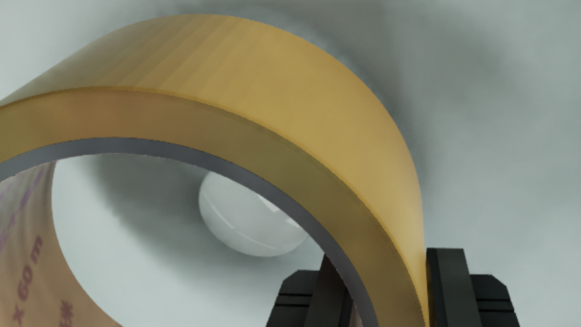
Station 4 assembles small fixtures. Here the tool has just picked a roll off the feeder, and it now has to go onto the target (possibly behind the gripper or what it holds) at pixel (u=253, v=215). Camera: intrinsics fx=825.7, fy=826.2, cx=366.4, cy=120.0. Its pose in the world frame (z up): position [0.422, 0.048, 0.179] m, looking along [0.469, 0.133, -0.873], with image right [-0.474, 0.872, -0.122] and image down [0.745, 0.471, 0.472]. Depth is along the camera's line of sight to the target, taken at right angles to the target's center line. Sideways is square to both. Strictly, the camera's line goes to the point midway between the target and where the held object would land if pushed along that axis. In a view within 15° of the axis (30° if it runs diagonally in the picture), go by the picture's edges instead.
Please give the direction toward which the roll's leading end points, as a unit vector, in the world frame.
[0.19, 0.01, -0.98]
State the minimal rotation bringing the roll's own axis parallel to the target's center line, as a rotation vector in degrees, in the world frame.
[-1, 11, 0]
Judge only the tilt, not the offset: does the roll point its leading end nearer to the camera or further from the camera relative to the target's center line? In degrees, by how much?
further, 11°
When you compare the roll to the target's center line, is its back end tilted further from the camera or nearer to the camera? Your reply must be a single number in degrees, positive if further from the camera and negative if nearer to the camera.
-11
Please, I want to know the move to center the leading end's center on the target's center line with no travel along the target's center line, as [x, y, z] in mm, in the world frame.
[2.3, 8.3, 0.0]
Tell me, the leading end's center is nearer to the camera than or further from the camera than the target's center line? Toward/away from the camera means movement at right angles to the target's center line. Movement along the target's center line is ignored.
nearer
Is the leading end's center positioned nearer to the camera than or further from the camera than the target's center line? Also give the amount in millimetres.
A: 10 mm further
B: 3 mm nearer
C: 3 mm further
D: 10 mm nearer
B
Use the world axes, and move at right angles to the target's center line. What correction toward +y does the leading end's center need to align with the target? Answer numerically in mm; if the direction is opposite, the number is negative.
8
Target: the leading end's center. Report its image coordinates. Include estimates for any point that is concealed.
(214, 218)
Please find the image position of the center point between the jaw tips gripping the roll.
(393, 311)
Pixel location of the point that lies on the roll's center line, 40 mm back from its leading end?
(167, 313)
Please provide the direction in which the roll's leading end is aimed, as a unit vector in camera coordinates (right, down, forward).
[0.04, -0.32, 0.95]
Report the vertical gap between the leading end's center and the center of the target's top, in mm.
11 mm
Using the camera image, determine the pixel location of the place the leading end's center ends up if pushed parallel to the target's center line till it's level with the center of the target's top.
(226, 192)
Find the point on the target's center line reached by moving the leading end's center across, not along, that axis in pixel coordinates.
(242, 242)
